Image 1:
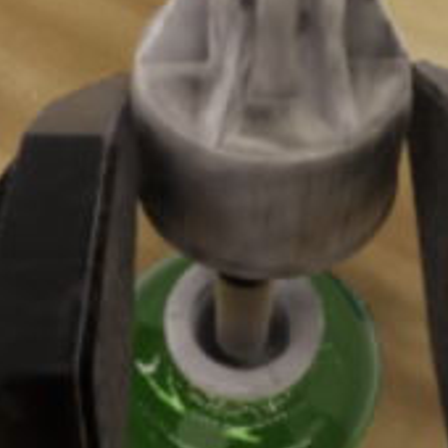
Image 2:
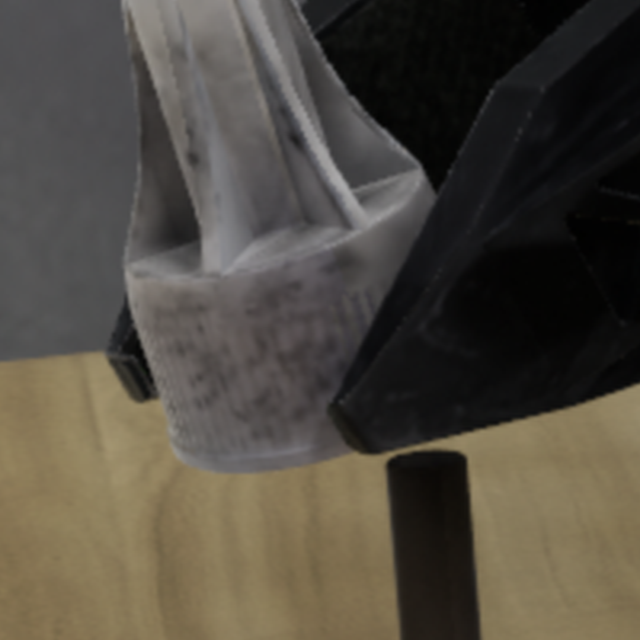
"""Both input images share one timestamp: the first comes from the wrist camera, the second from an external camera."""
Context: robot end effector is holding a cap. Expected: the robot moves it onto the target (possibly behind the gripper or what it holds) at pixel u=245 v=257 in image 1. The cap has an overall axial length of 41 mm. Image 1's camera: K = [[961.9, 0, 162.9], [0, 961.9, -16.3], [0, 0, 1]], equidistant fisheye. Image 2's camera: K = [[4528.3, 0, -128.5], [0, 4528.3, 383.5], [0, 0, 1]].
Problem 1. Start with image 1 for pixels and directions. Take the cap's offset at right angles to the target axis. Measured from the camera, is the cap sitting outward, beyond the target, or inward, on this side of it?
Outward
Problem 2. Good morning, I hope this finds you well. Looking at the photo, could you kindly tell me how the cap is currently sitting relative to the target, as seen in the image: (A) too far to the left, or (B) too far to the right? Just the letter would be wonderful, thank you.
B
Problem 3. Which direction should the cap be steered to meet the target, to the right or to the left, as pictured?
It should be steered to the left.
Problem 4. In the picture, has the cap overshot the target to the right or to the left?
It has overshot to the right.
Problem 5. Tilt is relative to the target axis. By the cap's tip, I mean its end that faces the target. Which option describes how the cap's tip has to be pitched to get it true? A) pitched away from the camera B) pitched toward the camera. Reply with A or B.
A
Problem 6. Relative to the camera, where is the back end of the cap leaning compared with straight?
Away from the camera
